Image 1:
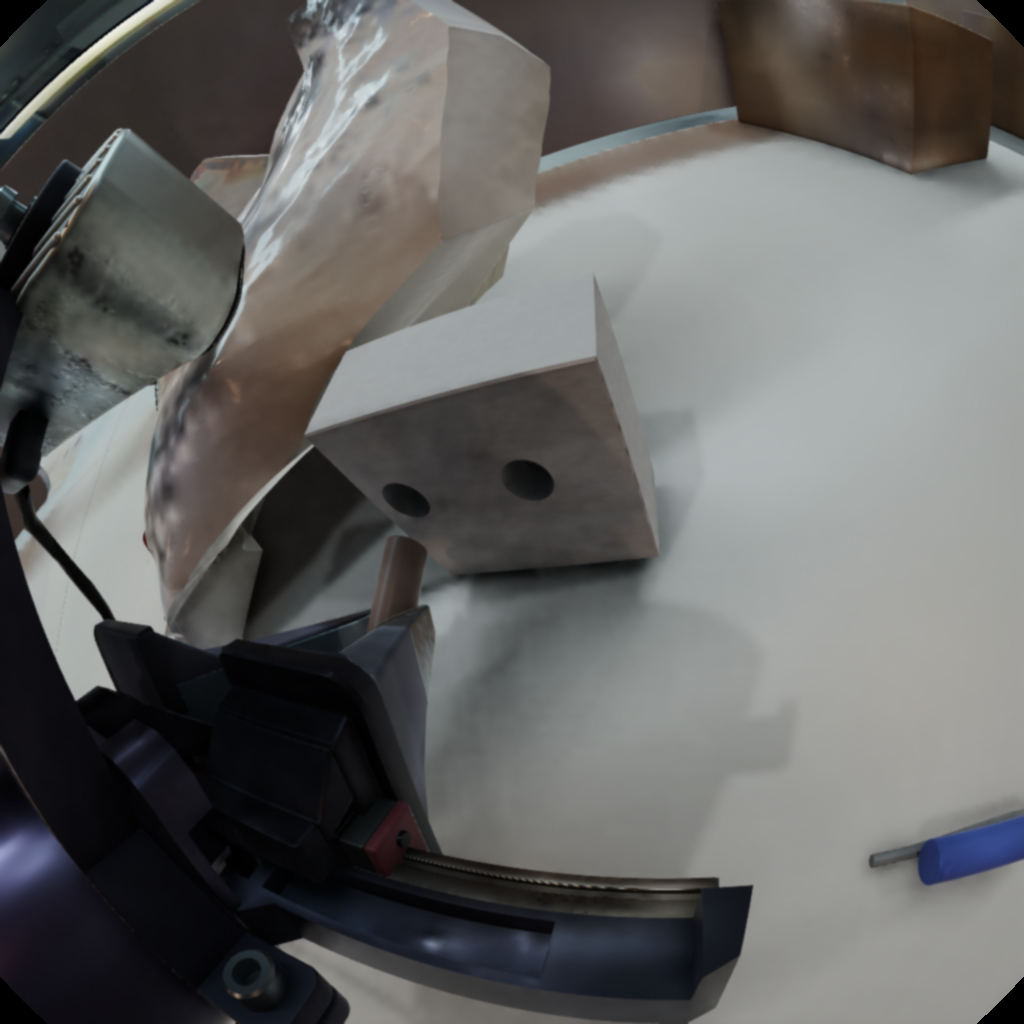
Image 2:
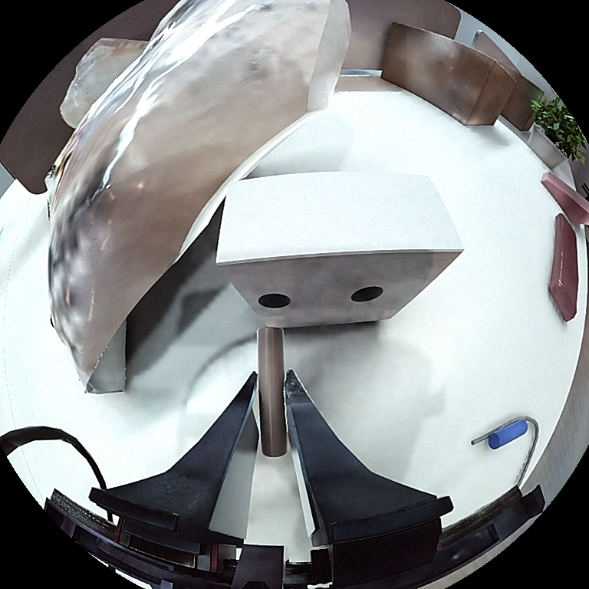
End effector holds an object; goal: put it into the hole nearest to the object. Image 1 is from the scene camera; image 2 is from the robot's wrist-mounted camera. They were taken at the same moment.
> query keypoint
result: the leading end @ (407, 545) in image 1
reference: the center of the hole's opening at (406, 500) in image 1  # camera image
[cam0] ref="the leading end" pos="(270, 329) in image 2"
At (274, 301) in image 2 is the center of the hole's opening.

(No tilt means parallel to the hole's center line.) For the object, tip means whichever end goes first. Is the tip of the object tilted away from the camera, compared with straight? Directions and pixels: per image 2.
No

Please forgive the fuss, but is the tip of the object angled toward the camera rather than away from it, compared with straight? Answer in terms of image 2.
Yes

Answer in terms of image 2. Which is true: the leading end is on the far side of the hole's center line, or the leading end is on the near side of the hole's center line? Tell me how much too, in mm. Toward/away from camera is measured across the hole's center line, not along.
10.6 mm to the far side
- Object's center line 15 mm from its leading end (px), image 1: (398, 590)
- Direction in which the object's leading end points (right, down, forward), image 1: [0.09, -0.88, 0.47]
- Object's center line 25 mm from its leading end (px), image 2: (271, 384)
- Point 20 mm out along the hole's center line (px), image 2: (275, 348)
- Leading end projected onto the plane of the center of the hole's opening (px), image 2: (270, 309)
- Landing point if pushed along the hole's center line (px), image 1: (413, 519)

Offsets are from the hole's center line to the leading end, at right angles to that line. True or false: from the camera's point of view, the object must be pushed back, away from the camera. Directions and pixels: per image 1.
False

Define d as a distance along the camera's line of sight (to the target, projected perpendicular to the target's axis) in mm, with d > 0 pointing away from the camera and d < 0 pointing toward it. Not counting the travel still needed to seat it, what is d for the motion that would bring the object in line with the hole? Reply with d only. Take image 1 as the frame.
-10.1
